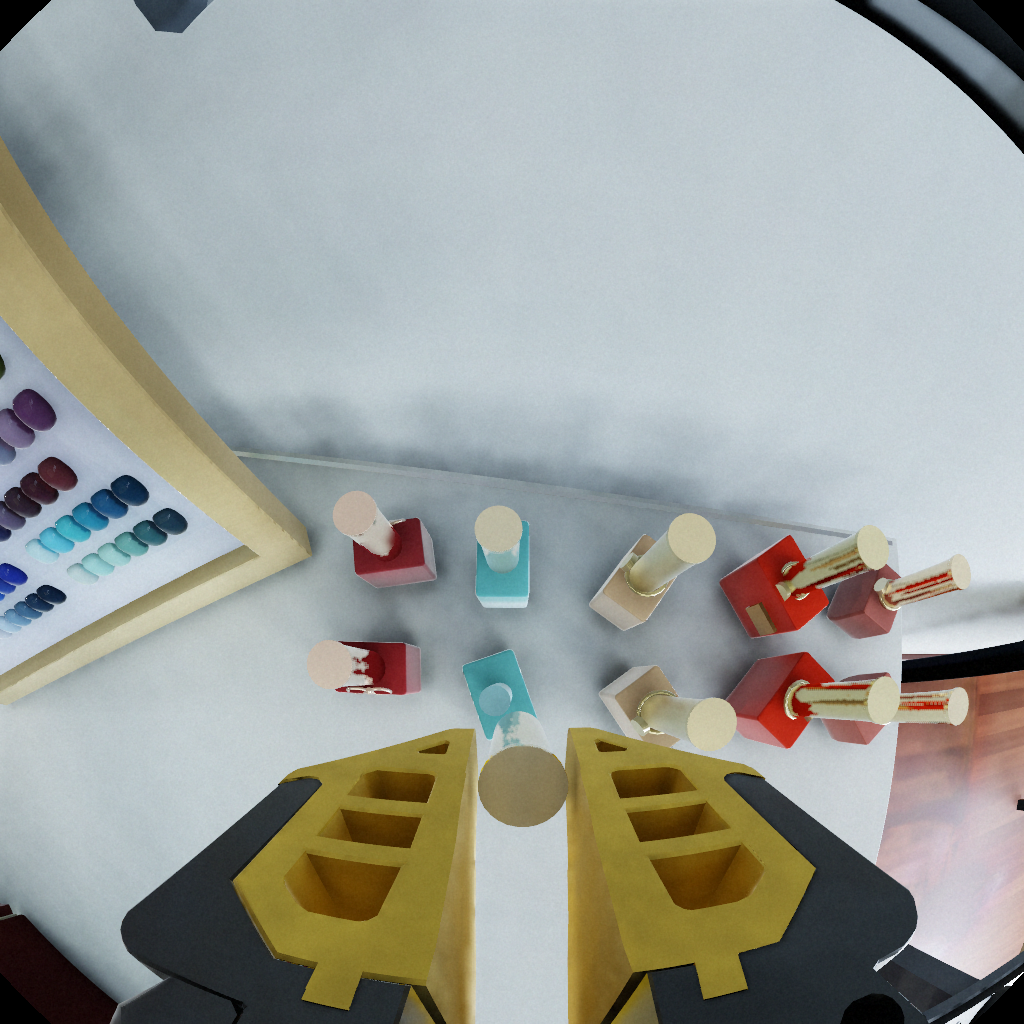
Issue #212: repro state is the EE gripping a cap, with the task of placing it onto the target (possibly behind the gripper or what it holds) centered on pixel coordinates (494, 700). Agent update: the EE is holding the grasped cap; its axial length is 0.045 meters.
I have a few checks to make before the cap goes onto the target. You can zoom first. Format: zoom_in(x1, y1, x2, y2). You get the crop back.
zoom_in(470, 640, 610, 780)
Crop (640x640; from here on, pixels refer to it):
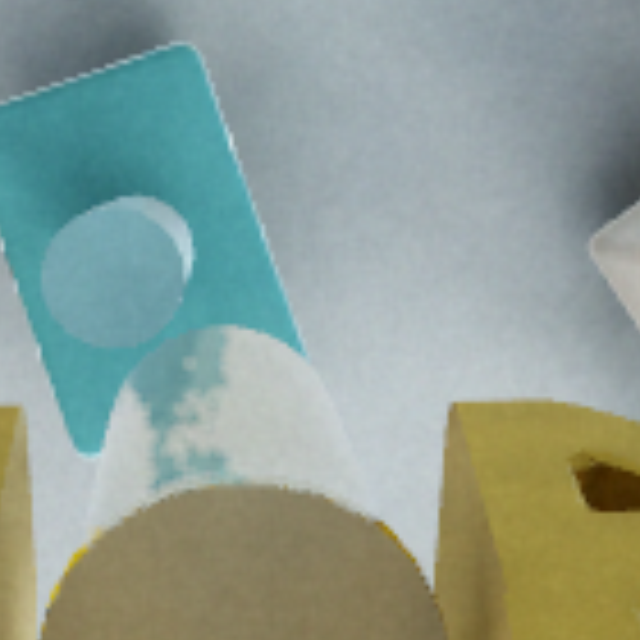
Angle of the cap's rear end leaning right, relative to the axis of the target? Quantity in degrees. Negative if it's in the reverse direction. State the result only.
1
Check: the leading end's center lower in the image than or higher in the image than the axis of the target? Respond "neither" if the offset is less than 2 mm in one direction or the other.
Lower
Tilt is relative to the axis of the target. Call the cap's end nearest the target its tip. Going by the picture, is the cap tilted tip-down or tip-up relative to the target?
tip-up
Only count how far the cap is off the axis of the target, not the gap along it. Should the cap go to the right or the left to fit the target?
It should go to the left.
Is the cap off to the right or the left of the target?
It's off to the right.
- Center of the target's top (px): (113, 278)
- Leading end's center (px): (222, 433)
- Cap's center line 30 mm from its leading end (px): (234, 571)
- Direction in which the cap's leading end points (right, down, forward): [0.00, 0.26, 0.96]
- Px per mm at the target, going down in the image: 15.2
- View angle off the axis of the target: 4°
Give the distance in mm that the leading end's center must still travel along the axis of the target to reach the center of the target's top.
Can't tell exactly when looking along the axis: probably 8 to 23 mm. A look from the side would settle it.
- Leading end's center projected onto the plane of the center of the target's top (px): (222, 396)
